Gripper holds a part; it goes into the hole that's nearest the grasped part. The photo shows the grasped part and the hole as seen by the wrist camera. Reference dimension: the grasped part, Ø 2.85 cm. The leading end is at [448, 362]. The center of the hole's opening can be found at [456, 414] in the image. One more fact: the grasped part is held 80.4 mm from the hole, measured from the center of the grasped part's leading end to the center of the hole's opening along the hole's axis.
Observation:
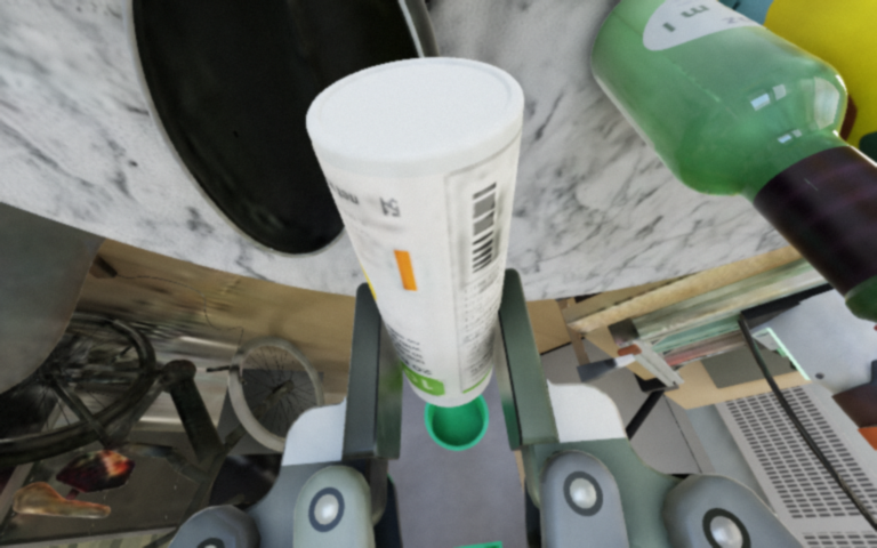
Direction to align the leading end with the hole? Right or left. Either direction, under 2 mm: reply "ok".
ok
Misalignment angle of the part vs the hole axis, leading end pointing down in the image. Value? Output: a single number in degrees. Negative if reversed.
+4
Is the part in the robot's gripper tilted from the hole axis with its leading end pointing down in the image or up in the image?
Down
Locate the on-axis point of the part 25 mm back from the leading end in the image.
[443, 323]
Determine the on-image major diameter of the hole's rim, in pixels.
61 px
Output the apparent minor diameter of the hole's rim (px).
57 px
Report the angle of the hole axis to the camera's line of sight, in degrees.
12°
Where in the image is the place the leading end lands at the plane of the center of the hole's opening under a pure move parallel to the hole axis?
[455, 414]
